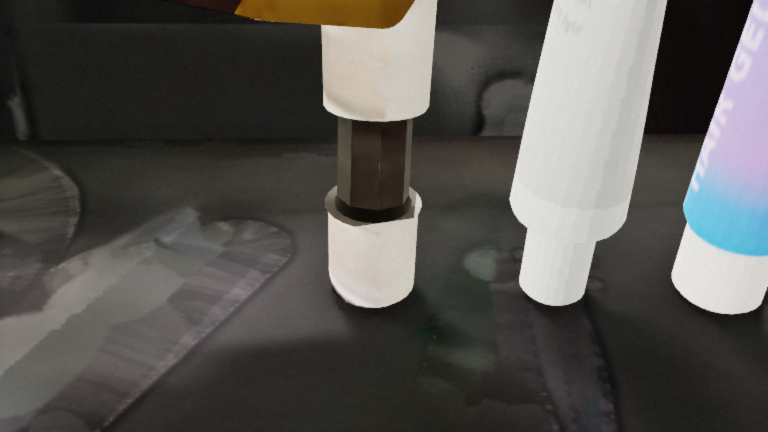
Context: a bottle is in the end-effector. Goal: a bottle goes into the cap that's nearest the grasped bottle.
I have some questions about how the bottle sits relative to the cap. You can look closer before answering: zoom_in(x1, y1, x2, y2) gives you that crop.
zoom_in(220, 0, 520, 300)
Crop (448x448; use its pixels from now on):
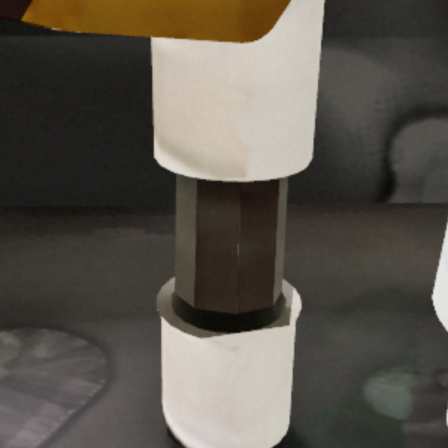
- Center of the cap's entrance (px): (228, 302)
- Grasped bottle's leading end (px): (228, 292)
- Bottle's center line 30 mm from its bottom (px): (232, 108)
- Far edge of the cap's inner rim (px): (229, 272)
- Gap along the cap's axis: 1.9 mm
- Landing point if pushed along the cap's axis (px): (228, 301)

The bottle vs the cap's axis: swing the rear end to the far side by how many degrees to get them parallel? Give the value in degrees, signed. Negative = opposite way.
-9
